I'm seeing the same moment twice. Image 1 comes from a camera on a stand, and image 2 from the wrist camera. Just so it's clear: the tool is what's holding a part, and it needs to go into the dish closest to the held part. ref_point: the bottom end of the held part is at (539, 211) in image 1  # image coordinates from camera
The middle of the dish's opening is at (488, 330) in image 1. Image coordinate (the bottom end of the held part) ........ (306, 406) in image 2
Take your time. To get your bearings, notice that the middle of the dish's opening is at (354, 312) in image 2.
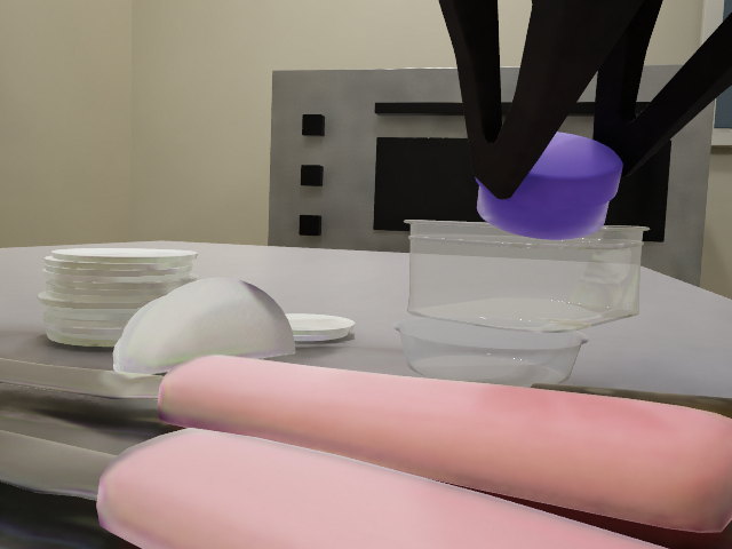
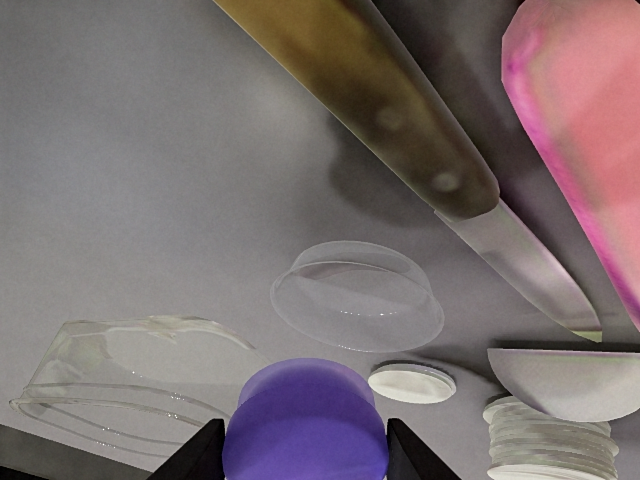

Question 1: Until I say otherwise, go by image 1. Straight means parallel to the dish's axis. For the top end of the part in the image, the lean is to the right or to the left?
right

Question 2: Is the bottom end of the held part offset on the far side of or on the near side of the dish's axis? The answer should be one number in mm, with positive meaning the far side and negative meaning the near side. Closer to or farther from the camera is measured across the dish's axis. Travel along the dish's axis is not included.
-3.4

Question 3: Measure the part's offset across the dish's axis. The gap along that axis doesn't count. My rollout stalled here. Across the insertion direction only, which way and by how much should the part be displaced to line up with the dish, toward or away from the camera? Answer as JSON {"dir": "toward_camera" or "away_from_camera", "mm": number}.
{"dir": "away_from_camera", "mm": 3.4}

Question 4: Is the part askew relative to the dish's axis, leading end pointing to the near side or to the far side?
far side

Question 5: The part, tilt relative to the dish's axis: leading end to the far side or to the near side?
far side
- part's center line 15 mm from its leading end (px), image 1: (547, 163)
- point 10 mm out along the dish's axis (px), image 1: (490, 299)
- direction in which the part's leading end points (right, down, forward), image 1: [-0.02, 0.86, 0.50]
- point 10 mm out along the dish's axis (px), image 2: (349, 338)
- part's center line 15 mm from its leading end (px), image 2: (305, 457)
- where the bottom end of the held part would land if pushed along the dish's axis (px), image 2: (331, 292)
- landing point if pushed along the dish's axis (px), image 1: (532, 336)

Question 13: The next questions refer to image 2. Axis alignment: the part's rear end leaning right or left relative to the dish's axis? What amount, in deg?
right, 10 degrees

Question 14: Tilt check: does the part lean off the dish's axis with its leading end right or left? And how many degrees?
left, 10 degrees
